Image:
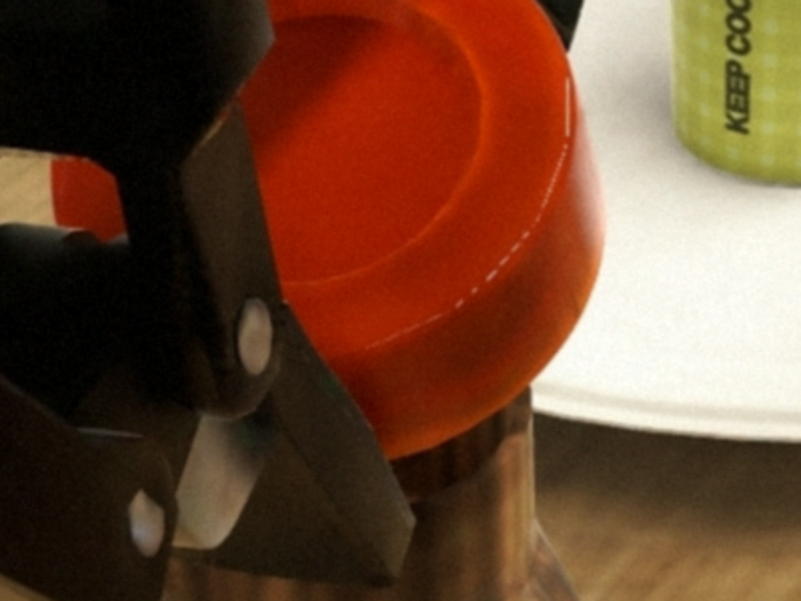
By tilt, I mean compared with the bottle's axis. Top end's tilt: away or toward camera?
toward

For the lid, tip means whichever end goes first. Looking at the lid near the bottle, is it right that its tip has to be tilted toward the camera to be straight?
Yes

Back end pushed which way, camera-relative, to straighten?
Away from the camera.

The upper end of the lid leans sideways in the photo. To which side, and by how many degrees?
Left, 9°

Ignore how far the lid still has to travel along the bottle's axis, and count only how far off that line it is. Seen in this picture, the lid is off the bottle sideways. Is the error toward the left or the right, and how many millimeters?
Toward the right, 2.8 mm

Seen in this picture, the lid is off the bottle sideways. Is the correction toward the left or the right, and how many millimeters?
Toward the left, 2.8 mm

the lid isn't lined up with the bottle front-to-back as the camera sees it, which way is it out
forward, toward the camera

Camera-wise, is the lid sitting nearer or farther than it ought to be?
nearer

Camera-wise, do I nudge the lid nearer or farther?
farther
